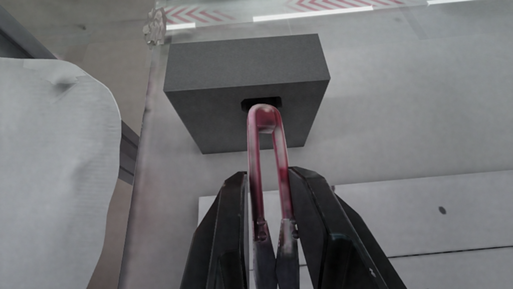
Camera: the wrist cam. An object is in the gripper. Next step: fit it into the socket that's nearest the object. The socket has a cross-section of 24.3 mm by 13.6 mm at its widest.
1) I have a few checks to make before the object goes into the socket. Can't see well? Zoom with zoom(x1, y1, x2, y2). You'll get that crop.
zoom(180, 70, 350, 240)
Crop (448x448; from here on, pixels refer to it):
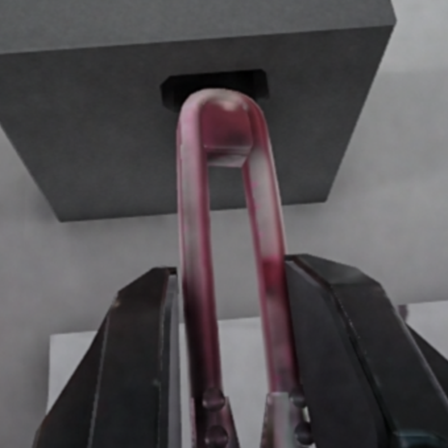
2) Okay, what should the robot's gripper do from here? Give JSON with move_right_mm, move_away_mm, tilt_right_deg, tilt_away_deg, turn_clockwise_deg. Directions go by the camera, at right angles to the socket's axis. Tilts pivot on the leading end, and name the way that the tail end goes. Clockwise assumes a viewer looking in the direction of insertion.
{"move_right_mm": -0.7, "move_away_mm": 0.2, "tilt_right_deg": 1, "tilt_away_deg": 1, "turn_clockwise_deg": -13}
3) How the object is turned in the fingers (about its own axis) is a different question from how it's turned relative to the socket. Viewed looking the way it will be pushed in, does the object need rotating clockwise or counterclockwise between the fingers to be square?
counterclockwise
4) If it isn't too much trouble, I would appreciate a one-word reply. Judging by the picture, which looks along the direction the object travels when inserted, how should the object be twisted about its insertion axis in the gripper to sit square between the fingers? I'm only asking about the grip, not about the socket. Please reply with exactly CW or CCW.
CCW
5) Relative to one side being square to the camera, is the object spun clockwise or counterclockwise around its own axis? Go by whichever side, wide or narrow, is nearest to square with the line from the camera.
Clockwise
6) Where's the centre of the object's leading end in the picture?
(219, 95)
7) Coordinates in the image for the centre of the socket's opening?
(216, 91)
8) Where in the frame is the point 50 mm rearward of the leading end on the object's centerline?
(239, 322)
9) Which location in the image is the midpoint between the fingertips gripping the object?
(235, 270)
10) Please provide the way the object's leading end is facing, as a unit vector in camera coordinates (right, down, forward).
[-0.06, -0.89, 0.46]
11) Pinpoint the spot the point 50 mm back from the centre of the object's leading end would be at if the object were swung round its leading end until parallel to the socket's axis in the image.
(243, 323)
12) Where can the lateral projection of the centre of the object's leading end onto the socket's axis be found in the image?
(216, 96)
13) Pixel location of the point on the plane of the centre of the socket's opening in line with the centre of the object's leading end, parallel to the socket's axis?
(218, 91)
